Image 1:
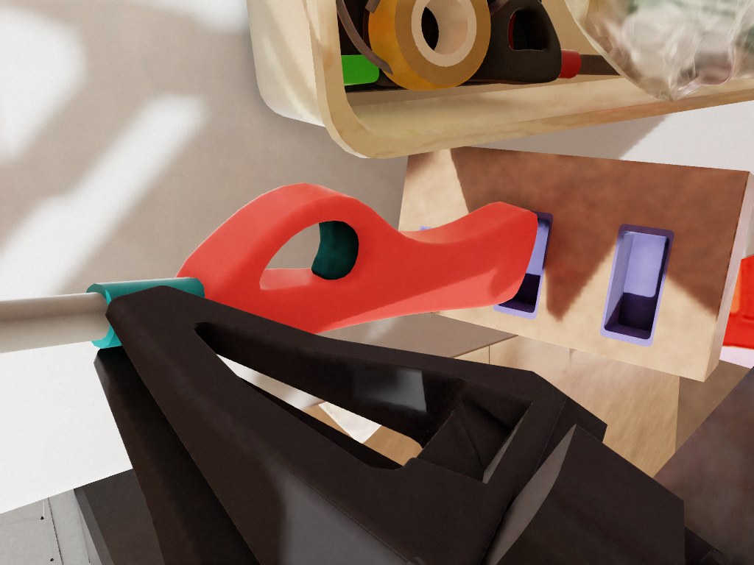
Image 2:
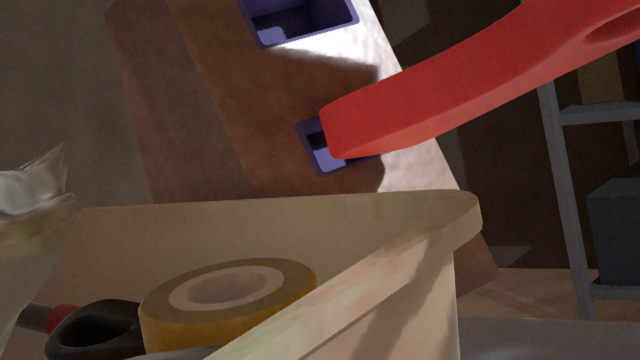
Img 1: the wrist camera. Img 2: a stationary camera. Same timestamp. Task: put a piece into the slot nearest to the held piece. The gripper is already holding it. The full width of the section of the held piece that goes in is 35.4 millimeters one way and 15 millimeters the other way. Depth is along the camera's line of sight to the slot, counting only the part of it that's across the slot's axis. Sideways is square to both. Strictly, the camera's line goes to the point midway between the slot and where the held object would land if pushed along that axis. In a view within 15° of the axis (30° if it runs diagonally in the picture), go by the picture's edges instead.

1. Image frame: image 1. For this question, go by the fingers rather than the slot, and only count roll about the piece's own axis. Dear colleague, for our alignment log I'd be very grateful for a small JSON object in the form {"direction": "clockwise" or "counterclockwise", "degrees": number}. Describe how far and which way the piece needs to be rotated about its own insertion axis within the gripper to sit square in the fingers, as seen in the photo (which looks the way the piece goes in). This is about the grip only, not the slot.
{"direction": "clockwise", "degrees": 16}
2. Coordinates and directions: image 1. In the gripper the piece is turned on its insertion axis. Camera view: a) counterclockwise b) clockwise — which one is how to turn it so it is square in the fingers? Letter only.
b
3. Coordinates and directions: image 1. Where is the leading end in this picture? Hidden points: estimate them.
[515, 251]
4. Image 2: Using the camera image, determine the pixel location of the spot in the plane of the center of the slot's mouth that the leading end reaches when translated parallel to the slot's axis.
[348, 140]
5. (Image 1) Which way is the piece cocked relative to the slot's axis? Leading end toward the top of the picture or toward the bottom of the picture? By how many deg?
Up, 1 degree
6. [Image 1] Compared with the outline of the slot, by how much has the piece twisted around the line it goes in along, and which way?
Clockwise, 8°.
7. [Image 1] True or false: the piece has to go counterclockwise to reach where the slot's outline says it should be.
True.
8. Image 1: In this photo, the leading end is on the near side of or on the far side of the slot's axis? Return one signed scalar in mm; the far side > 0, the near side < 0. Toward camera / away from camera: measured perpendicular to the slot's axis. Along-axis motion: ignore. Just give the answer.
0.2
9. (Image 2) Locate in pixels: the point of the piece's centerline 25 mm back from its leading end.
[408, 107]
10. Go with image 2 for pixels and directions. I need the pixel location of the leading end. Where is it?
[358, 133]
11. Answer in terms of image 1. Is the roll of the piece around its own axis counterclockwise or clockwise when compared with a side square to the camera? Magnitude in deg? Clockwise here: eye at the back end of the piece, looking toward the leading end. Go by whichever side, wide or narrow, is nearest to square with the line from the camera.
Clockwise, 22 degrees
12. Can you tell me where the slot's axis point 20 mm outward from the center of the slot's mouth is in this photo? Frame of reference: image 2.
[392, 107]
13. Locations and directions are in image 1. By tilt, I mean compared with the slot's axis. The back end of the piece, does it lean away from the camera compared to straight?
Yes
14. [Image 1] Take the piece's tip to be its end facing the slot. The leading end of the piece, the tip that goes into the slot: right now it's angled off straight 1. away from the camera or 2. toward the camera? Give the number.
2
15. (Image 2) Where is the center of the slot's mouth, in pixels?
[357, 132]
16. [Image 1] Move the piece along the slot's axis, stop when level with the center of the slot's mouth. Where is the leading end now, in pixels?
[521, 251]
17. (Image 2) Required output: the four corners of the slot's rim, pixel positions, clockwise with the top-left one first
[300, 124], [389, 94], [411, 140], [323, 173]
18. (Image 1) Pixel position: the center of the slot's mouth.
[522, 263]
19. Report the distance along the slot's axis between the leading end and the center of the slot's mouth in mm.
6.0 mm
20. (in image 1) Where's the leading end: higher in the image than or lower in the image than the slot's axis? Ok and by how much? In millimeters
Higher, 4.9 mm
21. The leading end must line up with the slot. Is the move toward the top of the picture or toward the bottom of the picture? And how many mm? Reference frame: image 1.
Down, 4.9 mm
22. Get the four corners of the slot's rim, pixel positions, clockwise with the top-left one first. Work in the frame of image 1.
[510, 214], [550, 219], [534, 313], [495, 305]
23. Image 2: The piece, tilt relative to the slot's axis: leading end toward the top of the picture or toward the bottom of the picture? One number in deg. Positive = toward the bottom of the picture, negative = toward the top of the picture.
-5
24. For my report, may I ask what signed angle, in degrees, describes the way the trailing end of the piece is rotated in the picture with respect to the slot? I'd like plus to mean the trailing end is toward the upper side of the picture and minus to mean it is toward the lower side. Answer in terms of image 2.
-5°
